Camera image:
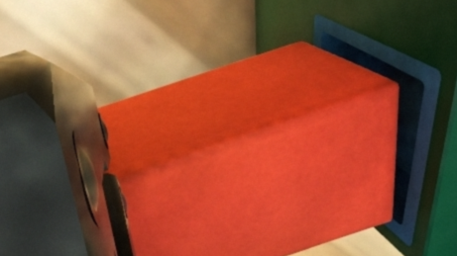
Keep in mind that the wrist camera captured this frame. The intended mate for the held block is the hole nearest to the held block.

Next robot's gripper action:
Tilt the held block's back end 4° toward the top of the picture, pivoting on its leading end. Turn it 2° clockwise, as seen from its back end. Then guide it straight in.
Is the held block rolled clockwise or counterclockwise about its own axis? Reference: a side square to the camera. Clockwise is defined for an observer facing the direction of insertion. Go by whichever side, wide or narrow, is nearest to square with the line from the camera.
clockwise
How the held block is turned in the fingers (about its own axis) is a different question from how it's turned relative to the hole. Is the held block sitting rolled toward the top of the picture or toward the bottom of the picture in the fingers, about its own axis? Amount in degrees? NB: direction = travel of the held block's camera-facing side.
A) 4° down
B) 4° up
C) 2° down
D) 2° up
D
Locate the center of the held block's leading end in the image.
(347, 125)
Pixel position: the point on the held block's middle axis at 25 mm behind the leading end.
(255, 155)
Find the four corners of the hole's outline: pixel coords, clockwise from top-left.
(321, 30), (425, 81), (402, 227), (316, 152)
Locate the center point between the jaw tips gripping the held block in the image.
(71, 186)
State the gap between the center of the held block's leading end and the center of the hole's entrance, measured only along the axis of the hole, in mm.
3.3 mm
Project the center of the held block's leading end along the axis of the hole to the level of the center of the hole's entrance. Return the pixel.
(359, 122)
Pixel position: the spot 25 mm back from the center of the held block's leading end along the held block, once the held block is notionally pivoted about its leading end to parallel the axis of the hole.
(253, 148)
